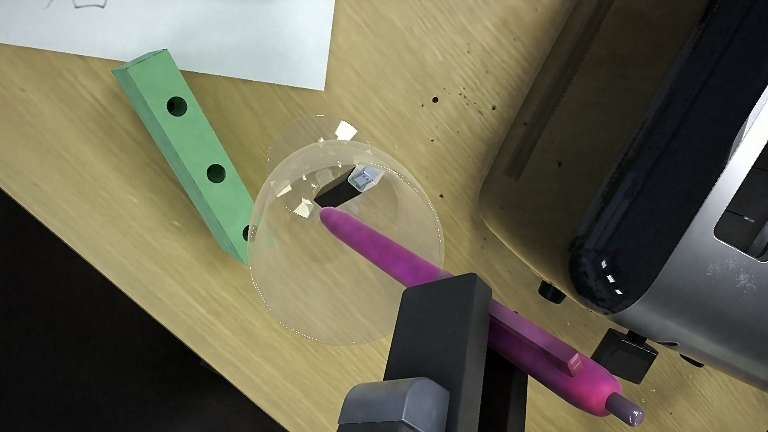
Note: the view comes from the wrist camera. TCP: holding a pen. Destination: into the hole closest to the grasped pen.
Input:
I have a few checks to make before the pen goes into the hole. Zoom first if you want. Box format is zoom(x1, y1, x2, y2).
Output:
zoom(110, 20, 410, 320)
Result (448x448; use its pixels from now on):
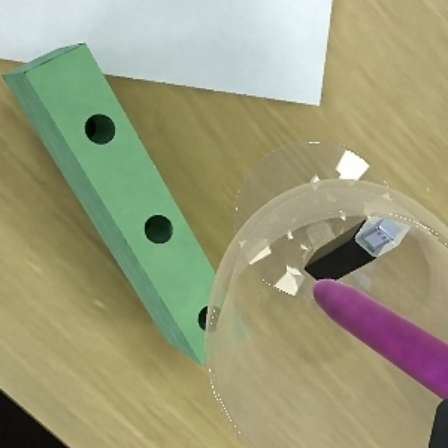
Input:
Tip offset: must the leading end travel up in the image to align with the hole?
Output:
no
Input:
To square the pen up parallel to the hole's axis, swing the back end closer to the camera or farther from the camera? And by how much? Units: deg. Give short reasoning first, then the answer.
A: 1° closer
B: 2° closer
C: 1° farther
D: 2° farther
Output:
If it were straight, the pen would be seen about 30° from end-on
It's seen about 28° from end-on
Its back end leans 30 - 28 = 2° closer to the camera, so its leading end points farther from the camera
So: D
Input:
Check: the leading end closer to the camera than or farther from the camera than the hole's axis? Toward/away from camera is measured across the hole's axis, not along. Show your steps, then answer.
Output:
Leading end at (316, 286), hole at (158, 229)
Gap along the axis ≈ 144.5 mm
Pushed straight in, it lands at (146, 220)
Its miss has a component of 15.0 px closer to the camera
Scale that way ≈ 2.52 px/mm
Offset = 15.0 / 2.52 = 6.0 mm
So: closer
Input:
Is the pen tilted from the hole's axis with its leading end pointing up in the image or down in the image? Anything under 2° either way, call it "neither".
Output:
up
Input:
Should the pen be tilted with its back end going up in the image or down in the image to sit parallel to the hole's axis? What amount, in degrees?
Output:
up, 6°
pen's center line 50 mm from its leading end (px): (411, 348)
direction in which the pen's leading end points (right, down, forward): [-0.48, -0.26, 0.84]
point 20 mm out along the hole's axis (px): (175, 236)
